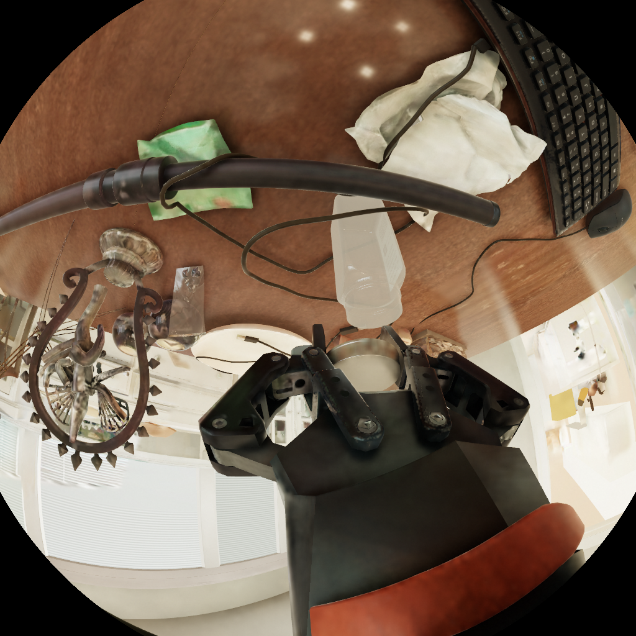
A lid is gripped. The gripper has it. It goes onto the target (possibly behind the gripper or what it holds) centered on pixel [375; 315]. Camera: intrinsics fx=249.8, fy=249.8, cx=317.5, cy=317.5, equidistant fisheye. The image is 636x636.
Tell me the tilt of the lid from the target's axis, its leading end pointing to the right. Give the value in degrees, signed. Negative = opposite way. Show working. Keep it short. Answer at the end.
Leading end at (360, 362)
10 mm back along its center line: (362, 377)
If it were straight, that would be at (362, 379)
The difference has a component of 0.5 px to the right
At about 1.79 px/mm, that's 0.5 / 1.79 = 0.3 mm
Its back end leans asin(0.3 / 10) = 2° that way, so its leading end points to the left
Answer: -2
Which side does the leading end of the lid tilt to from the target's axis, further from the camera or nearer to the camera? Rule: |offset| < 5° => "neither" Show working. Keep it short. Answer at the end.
If it were straight, the lid would be seen about 71° from end-on
It's seen about 56° from end-on
Its back end leans 71 - 56 = 15° nearer to the camera, so its leading end points further from the camera
Answer: Further
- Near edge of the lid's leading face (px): (355, 338)
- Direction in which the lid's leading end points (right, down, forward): [-0.01, -0.70, 0.71]
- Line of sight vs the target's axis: 61°
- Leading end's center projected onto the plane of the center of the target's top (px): (354, 317)
